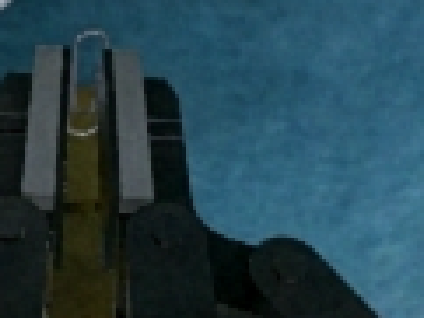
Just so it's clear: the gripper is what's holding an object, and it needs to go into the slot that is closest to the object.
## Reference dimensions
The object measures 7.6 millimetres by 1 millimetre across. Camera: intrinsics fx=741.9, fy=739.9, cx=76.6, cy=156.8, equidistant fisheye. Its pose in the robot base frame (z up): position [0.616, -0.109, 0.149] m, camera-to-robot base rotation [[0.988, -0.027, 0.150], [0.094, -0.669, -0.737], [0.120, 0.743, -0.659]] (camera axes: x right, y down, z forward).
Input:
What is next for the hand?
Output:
It's lined up and straight, so push it straight in.
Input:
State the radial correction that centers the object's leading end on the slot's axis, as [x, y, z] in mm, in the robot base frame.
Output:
[0.1, 0.0, 0.3]
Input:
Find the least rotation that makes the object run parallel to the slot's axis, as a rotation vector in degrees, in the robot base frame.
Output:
[-1, 0, 0]
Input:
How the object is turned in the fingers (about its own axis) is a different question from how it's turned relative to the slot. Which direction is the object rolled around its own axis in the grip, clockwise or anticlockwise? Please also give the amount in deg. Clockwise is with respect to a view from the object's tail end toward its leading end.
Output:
Unclear from this view: somewhere between 15° clockwise and 18° anticlockwise. I'd look again from closer, or from another side.
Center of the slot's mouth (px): (77, 207)
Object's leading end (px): (82, 134)
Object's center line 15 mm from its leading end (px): (85, 84)
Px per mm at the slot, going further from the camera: 3.3
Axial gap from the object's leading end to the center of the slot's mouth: 25 mm
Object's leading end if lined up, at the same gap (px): (82, 135)
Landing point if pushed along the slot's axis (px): (77, 206)
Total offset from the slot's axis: 0 mm
